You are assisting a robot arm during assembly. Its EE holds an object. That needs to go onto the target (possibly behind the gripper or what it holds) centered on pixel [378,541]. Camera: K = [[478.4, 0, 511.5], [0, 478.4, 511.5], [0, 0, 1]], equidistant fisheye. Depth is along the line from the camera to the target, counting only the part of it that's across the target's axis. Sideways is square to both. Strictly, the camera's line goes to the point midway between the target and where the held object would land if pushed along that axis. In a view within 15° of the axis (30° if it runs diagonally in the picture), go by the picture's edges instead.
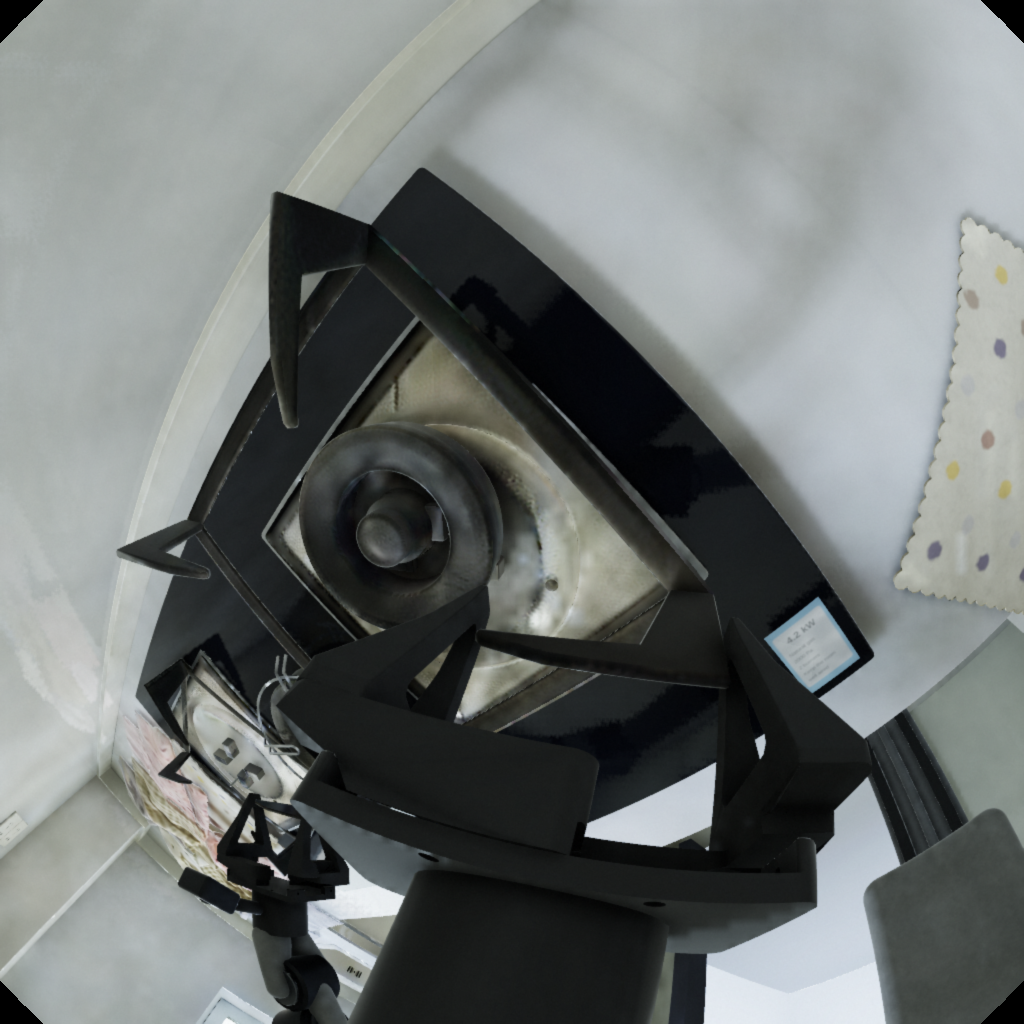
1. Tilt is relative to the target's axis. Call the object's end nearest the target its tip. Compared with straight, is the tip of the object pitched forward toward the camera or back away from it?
The tip is pitched forward toward the camera.
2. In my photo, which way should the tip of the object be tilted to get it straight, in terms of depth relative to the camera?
Away from the camera
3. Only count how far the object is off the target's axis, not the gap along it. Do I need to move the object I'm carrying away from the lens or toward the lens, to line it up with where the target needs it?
I need to move it away from the lens.
